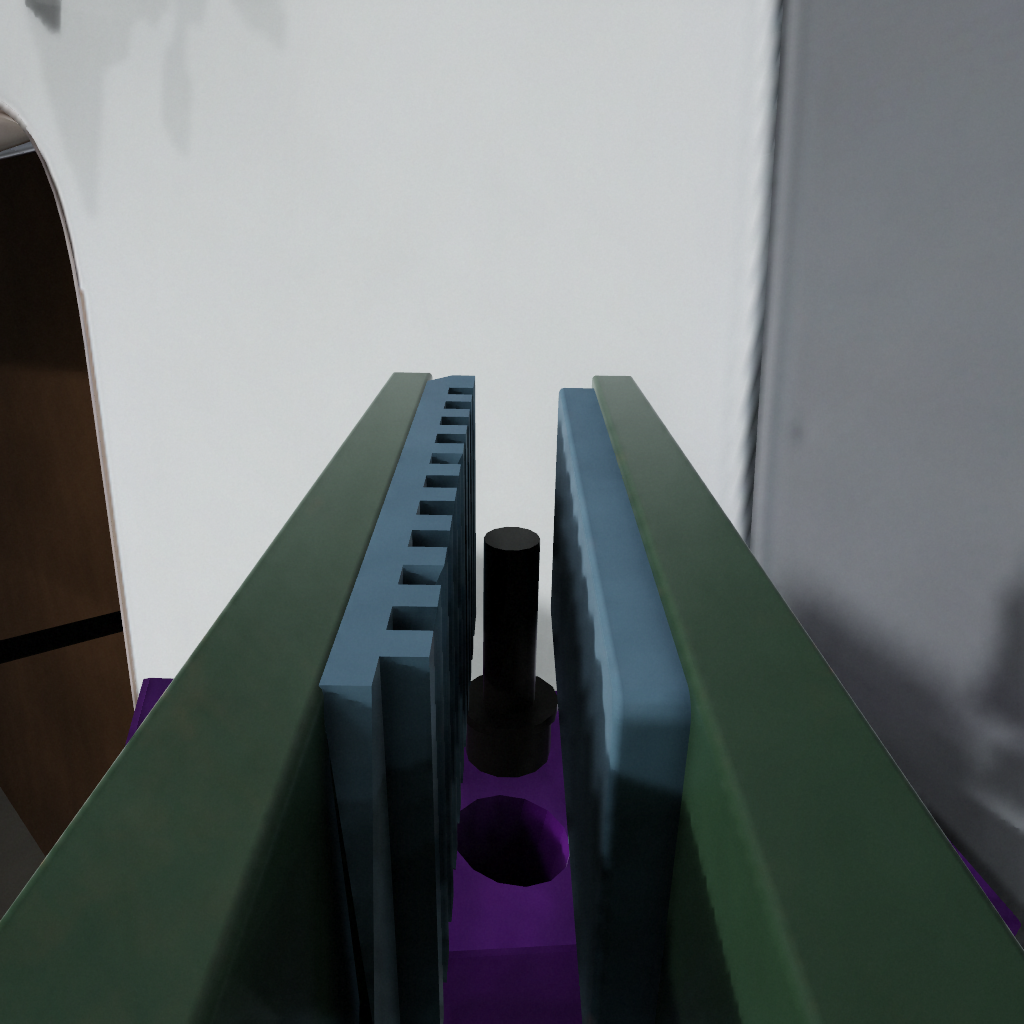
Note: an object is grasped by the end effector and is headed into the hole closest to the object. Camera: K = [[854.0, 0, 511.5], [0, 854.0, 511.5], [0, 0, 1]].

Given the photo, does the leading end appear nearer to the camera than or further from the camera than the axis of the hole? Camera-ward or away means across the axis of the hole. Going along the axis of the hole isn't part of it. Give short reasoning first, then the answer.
Leading end at (507, 749), hole at (512, 838)
Gap along the axis ≈ 13.8 mm
Pushed straight in, it lands at (482, 853)
Its miss has a component of 22.4 px nearer to the camera
Scale that way ≈ 6.94 px/mm
Offset = 22.4 / 6.94 = 3.2 mm
Answer: nearer

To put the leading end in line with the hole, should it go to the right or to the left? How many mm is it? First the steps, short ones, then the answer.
Leading end at (507, 749), hole at (512, 838)
Gap along the axis ≈ 13.8 mm
Pushed straight in, it lands at (482, 853)
Its miss has a component of 25.1 px to the left
Scale that way ≈ 9.4 px/mm
Offset = 25.1 / 9.4 = 2.7 mm
Answer: right, 2.7 mm

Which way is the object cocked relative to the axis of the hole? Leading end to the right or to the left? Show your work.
Leading end at (507, 749)
20 mm back along its center line: (511, 568)
If it were straight, that would be at (550, 572)
The difference has a component of 39.0 px to the left
At about 11.15 px/mm, that's 39.0 / 11.15 = 3.5 mm
Its tail end leans asin(3.5 / 20) = 10° that way, so its leading end points to the right
Answer: right

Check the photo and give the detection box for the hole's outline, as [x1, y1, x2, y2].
[453, 795, 570, 886]

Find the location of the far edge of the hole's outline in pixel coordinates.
(521, 797)

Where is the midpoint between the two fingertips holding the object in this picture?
(510, 503)

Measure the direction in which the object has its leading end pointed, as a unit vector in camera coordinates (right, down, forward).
[-0.02, 0.92, 0.40]

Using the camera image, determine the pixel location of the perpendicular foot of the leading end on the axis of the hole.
(538, 736)
